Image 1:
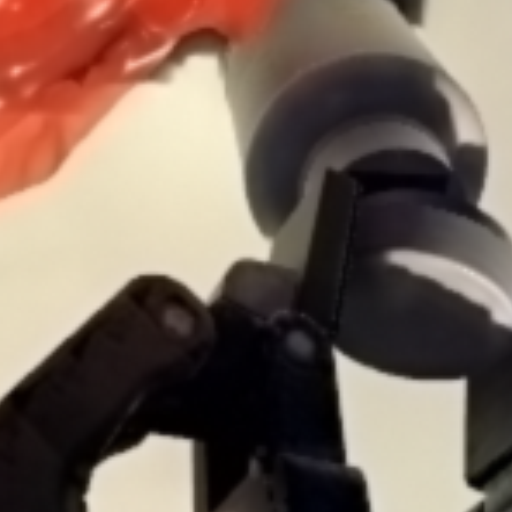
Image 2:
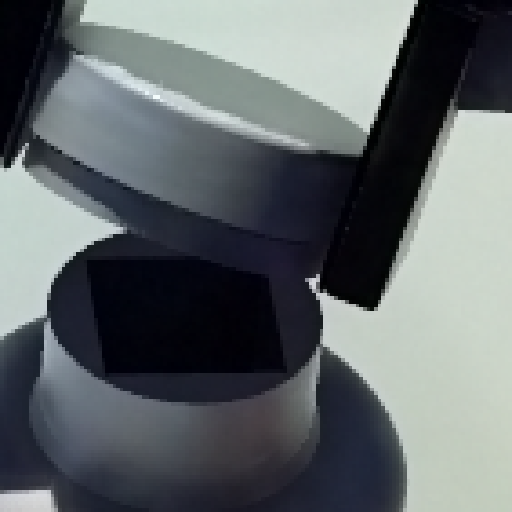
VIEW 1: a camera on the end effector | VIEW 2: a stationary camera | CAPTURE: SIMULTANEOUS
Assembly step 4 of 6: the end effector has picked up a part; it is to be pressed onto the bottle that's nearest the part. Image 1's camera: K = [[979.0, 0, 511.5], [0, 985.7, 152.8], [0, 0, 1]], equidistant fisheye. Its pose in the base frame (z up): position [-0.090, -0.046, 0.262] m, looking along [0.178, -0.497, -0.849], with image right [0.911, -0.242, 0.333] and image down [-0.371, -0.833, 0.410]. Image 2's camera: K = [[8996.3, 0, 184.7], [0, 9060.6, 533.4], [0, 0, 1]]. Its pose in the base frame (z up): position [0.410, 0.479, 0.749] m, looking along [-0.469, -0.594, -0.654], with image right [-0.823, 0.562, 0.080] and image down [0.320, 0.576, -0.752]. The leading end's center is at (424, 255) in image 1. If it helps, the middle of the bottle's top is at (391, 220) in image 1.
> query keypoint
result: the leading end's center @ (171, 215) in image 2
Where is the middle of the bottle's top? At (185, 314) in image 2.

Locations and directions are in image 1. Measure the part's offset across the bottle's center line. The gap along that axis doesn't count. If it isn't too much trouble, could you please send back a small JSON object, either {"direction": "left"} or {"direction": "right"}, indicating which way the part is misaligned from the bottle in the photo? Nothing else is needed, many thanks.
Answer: {"direction": "right"}

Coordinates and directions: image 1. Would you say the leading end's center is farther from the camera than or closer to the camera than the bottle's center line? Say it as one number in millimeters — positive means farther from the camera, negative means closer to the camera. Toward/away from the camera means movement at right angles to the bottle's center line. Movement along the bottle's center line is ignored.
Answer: 1.2
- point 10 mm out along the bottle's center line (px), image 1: (403, 244)
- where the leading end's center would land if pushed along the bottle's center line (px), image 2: (161, 316)
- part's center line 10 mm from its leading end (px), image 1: (415, 297)
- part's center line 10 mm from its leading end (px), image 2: (202, 134)

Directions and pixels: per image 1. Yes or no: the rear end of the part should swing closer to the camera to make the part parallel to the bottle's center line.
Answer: yes
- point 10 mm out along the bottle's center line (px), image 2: (192, 246)
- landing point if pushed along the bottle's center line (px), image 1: (405, 219)
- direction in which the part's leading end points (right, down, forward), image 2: [-0.35, 0.91, 0.22]
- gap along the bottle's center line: 14.8 mm
